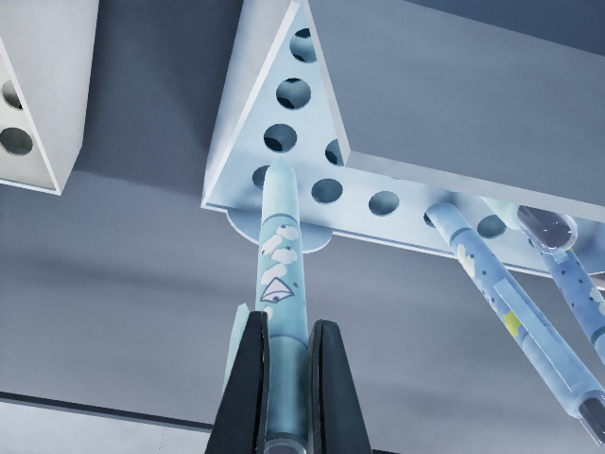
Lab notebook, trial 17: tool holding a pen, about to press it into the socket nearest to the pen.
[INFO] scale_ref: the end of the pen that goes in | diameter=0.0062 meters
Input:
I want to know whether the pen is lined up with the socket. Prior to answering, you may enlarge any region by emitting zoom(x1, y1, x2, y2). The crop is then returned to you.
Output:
zoom(200, 120, 320, 240)
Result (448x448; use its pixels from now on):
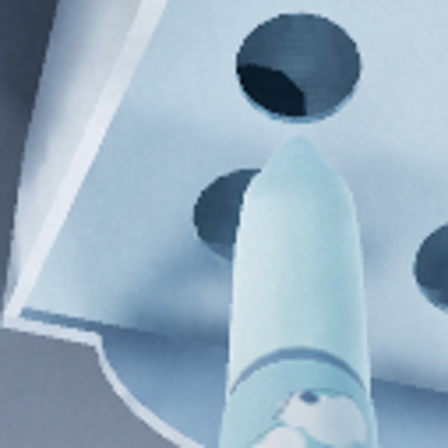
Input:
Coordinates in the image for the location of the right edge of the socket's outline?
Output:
x=362, y=68
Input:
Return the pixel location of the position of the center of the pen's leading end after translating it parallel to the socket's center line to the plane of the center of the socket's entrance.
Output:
x=298, y=84
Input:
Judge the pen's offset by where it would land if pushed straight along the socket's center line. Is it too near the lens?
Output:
No
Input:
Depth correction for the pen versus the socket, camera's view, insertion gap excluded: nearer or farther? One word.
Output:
nearer
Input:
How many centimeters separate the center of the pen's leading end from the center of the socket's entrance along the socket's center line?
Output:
1.11 cm
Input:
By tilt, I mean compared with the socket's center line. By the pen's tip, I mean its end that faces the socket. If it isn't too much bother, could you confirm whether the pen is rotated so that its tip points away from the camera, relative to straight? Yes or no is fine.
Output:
Yes
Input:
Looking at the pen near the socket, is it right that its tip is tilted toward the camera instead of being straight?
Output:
No
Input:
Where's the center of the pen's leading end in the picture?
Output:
x=298, y=146
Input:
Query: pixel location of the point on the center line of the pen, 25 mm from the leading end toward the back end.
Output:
x=298, y=264
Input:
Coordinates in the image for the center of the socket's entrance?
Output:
x=298, y=68
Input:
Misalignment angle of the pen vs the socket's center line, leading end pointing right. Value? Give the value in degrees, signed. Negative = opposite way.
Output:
0
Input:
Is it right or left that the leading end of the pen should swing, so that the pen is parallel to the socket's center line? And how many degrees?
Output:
0°
